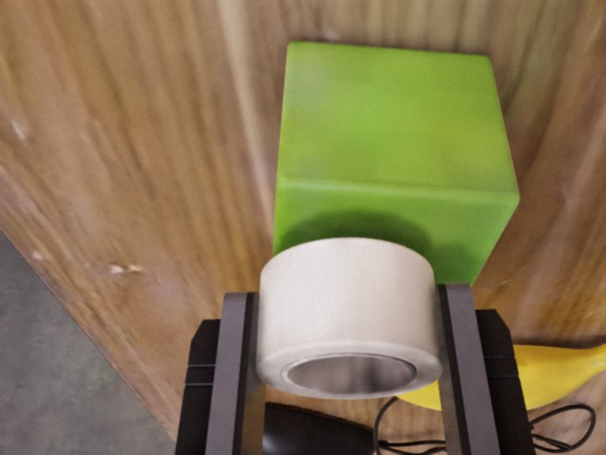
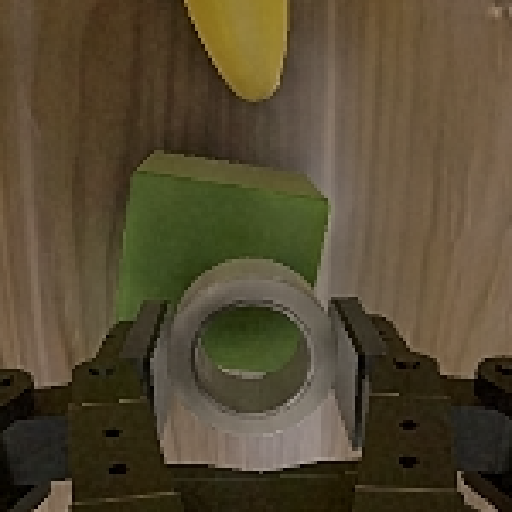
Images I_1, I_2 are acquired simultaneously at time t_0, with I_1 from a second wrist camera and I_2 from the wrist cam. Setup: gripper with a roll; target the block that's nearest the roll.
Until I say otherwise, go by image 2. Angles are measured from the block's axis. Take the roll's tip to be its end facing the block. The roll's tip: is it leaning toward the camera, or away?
away

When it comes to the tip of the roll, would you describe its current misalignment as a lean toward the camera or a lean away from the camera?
Away

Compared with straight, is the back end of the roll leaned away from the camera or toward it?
Toward the camera

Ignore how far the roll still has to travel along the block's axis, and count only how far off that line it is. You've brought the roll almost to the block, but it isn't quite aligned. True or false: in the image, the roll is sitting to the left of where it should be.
False

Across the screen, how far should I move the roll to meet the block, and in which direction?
7.9 mm to the left

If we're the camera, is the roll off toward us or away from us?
away from us

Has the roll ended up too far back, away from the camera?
Yes
